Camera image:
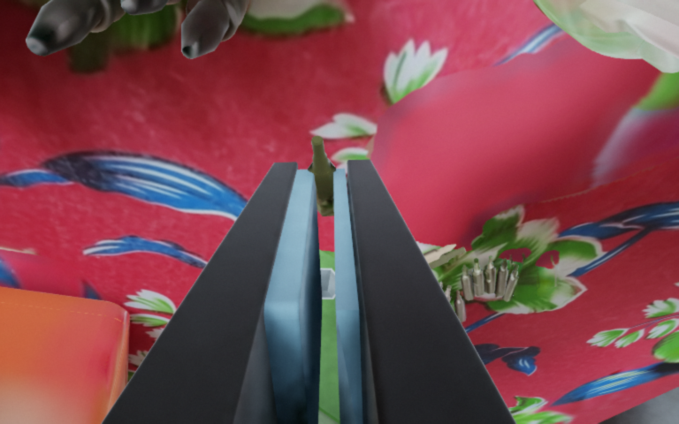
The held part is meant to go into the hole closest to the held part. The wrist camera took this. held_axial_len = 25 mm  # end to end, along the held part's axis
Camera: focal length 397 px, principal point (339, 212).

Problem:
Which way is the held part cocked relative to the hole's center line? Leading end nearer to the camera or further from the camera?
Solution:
further
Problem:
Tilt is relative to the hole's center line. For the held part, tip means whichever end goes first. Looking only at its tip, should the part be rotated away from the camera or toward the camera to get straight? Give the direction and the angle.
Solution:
Toward the camera, 10°
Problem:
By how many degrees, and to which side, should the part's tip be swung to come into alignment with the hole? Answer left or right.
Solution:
6 degrees, left
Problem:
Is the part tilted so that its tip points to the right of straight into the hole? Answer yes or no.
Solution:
yes
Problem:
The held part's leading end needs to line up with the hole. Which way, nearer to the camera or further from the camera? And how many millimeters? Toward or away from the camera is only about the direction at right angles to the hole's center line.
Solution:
3 mm nearer
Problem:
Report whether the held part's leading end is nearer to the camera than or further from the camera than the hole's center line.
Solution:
further
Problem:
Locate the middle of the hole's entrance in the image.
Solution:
(321, 283)
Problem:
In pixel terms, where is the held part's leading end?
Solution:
(328, 208)
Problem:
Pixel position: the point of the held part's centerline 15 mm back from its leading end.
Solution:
(322, 172)
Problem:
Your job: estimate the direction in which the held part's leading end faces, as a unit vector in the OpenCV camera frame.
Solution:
[0.04, 0.40, 0.91]
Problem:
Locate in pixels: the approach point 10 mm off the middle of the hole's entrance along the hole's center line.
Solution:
(323, 267)
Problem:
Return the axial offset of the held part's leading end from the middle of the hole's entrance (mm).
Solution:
32
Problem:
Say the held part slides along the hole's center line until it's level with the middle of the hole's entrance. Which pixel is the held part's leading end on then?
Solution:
(321, 273)
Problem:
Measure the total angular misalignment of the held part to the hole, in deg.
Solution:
12
